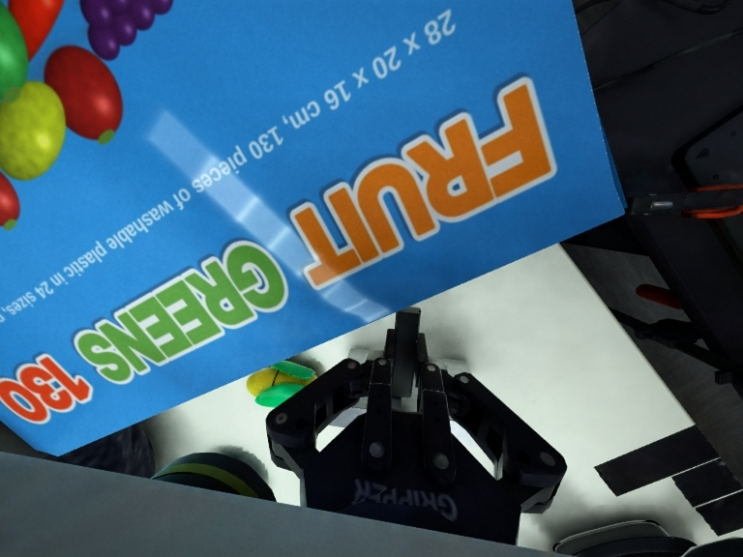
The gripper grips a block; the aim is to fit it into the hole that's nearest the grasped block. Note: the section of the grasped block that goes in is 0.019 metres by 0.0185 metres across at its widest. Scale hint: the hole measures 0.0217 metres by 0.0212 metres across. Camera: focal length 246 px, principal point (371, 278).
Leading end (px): (400, 390)
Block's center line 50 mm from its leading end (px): (406, 331)
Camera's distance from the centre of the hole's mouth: 22.8 cm
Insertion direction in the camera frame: [-0.06, 0.97, 0.25]
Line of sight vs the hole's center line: 50 deg
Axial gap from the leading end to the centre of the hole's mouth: 10.0 mm
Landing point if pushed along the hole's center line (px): (399, 400)
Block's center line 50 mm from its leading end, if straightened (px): (405, 333)
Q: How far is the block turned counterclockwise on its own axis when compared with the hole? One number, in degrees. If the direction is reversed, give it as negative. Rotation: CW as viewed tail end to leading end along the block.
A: -2
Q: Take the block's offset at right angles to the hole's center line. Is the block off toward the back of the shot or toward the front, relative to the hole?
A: Toward the front
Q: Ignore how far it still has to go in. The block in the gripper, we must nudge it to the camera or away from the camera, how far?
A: Away from the camera, 2.8 mm.
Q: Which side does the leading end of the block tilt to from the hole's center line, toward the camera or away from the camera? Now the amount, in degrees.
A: Toward, 3 deg
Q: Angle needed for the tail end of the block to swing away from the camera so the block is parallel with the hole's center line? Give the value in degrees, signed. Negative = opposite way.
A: -3
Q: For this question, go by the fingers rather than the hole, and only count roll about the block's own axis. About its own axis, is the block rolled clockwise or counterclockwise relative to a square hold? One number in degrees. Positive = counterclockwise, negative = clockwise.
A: -1
